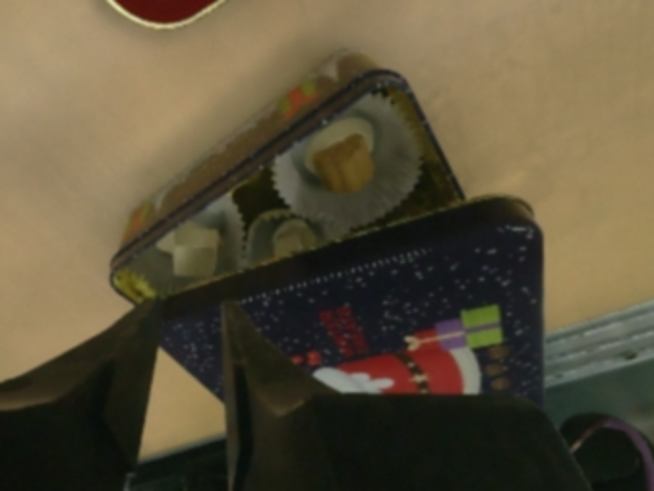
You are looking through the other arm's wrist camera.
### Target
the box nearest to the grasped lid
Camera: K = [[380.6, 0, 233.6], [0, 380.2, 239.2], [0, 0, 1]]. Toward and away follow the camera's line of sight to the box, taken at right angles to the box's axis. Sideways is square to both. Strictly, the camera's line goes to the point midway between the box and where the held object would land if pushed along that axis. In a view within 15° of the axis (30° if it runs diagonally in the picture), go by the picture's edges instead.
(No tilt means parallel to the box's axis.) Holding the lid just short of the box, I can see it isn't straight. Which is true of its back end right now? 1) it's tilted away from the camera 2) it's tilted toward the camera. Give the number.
1
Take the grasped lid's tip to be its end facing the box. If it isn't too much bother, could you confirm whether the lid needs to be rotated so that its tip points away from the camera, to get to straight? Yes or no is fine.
Yes
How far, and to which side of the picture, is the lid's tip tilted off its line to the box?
7° to the right
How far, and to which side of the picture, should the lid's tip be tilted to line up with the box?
7° to the left
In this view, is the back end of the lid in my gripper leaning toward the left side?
Yes
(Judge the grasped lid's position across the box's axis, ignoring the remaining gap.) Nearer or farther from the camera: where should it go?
nearer
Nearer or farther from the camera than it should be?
farther
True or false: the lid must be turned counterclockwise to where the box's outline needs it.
True
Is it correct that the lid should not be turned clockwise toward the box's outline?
Yes
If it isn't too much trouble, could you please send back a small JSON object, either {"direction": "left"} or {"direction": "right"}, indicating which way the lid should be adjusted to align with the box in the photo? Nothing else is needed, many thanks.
{"direction": "left"}
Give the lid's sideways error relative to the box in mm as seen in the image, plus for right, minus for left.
+9 mm
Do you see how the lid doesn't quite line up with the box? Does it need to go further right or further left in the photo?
It needs to go further left.
